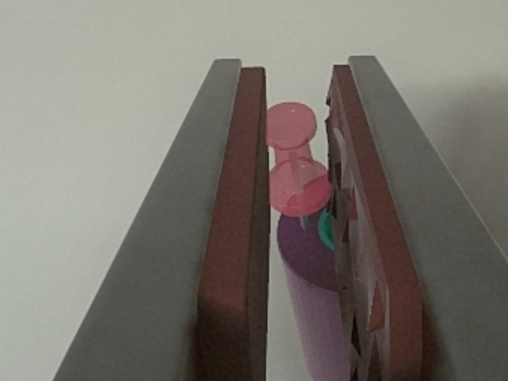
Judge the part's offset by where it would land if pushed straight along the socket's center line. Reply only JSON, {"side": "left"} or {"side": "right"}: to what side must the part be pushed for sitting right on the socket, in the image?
{"side": "right"}

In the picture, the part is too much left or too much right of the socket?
Too much left

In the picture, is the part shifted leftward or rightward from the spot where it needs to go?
It's shifted leftward.

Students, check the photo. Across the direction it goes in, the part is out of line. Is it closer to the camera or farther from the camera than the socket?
Closer

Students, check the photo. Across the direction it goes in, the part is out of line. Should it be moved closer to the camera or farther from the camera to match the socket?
Farther

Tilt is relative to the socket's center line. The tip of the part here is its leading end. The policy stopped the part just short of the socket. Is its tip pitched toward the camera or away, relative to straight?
Its tip is pitched away from the camera.
